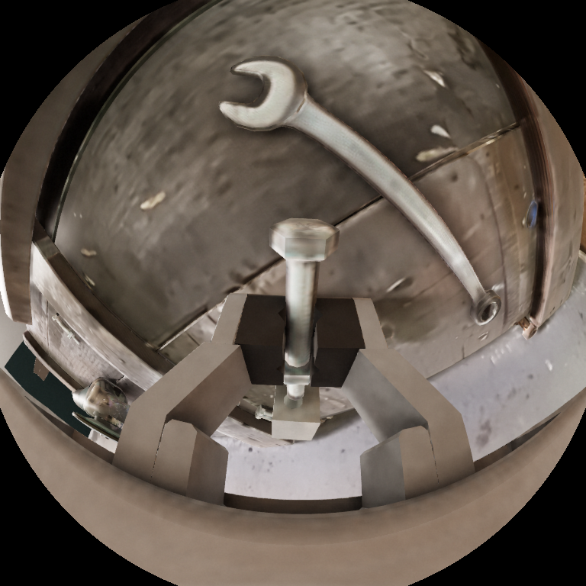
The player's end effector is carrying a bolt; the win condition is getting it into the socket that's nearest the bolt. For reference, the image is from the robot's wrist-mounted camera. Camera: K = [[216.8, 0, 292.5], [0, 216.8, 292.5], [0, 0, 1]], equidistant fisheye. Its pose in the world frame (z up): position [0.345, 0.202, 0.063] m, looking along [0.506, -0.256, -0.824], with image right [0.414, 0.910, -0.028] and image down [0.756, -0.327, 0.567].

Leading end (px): (295, 394)
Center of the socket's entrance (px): (293, 400)
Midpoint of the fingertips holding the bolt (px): (299, 310)
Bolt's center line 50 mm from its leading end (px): (301, 276)
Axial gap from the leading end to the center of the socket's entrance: 3.6 mm
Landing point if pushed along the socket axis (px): (294, 398)
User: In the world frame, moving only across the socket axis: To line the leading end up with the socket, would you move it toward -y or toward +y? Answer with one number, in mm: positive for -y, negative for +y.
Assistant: 0.4
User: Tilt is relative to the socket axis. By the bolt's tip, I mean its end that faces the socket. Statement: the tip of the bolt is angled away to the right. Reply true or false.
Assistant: true
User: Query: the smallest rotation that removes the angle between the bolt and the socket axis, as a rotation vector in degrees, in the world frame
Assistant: [0, 1, -4]
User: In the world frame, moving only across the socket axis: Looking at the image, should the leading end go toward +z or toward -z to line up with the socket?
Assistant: +z
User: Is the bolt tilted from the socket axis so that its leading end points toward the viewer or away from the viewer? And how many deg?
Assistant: Toward, 0.3°
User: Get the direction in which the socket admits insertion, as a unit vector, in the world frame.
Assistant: [0.87, -0.49, 0.00]
